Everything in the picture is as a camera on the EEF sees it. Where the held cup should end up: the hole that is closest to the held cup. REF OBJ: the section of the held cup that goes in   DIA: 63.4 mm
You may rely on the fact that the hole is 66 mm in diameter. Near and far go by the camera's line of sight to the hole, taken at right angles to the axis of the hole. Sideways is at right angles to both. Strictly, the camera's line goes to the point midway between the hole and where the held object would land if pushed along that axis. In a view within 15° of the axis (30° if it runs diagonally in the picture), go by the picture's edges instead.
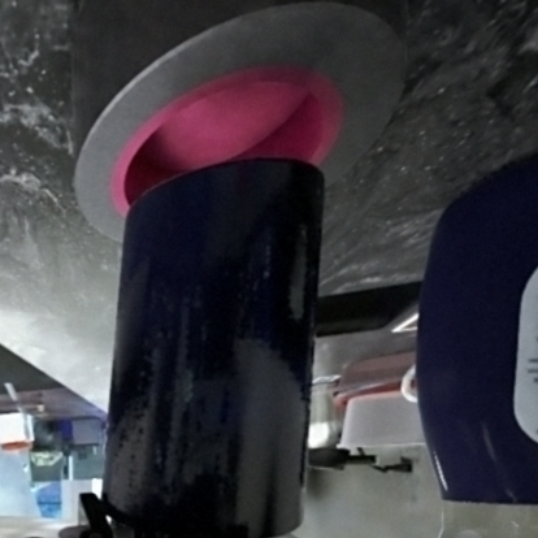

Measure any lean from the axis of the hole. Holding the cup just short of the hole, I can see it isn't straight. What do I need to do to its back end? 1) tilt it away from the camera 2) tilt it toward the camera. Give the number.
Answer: 2

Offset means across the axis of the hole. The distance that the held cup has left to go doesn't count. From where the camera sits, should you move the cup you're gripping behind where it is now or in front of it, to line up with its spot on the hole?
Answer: Behind

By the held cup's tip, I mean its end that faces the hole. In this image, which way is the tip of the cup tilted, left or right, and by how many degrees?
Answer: Right, 5 degrees

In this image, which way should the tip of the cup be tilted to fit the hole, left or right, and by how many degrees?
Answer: Left, 5 degrees
